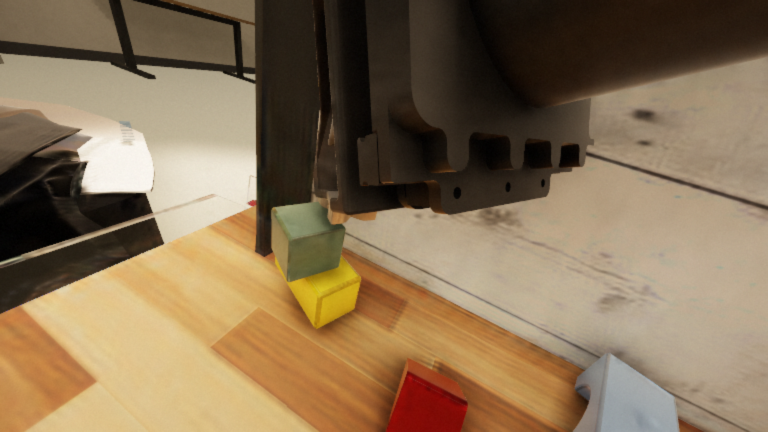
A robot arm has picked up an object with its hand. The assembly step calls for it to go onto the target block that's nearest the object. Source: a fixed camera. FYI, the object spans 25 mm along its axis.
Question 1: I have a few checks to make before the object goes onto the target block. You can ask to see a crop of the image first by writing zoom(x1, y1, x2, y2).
zoom(230, 120, 430, 320)
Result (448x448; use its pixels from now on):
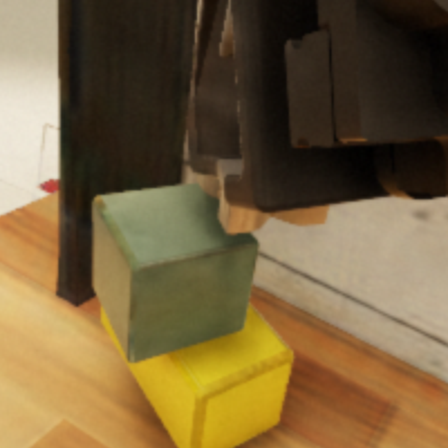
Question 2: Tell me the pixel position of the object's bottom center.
(259, 201)
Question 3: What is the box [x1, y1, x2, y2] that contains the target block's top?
[91, 179, 262, 268]
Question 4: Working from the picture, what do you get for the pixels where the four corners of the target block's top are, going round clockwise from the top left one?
(91, 193), (209, 179), (262, 241), (133, 268)
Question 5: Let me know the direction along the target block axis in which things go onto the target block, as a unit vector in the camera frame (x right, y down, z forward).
[-0.22, 0.83, 0.51]
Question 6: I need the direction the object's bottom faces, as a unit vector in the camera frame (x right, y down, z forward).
[-0.22, 0.83, 0.51]
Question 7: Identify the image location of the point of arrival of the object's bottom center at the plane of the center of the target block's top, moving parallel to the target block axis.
(257, 216)
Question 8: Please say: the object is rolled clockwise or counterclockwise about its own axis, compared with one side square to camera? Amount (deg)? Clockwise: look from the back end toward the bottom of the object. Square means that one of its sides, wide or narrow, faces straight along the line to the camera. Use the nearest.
counterclockwise, 27°
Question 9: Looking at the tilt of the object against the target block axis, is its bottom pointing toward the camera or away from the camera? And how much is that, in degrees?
0°
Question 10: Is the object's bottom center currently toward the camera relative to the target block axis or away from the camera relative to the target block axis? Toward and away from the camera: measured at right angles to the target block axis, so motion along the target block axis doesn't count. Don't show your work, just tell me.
away
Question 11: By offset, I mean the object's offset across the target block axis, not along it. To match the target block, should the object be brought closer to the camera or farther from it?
Closer
